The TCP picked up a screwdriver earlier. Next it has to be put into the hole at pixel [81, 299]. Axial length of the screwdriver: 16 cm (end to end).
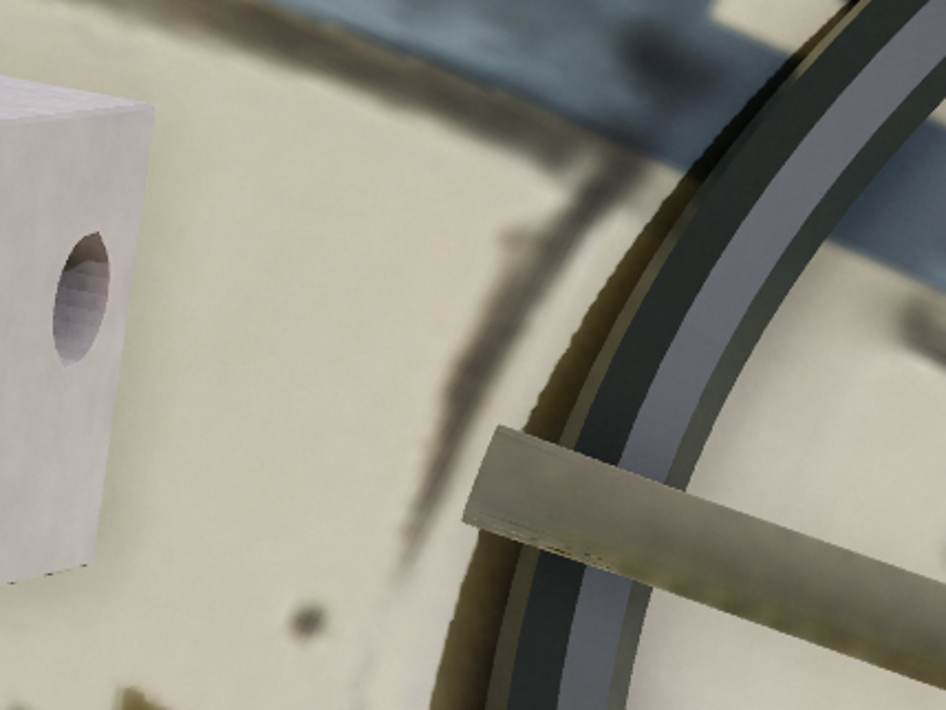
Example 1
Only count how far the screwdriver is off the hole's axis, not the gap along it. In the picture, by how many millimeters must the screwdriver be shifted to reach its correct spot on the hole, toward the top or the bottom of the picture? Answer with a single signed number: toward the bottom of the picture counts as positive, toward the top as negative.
-5.8 mm

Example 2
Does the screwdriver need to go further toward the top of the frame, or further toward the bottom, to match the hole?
Further toward the top

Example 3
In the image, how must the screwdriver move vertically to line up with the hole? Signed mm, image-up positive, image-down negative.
+5.8 mm

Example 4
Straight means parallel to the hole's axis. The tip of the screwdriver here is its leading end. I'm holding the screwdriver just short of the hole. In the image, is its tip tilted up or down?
Up

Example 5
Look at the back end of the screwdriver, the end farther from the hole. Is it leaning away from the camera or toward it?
Toward it

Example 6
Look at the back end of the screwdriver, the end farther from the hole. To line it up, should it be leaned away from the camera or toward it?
Away

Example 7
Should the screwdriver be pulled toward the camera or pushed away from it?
pulled

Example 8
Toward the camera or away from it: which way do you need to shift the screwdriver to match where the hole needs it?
Toward
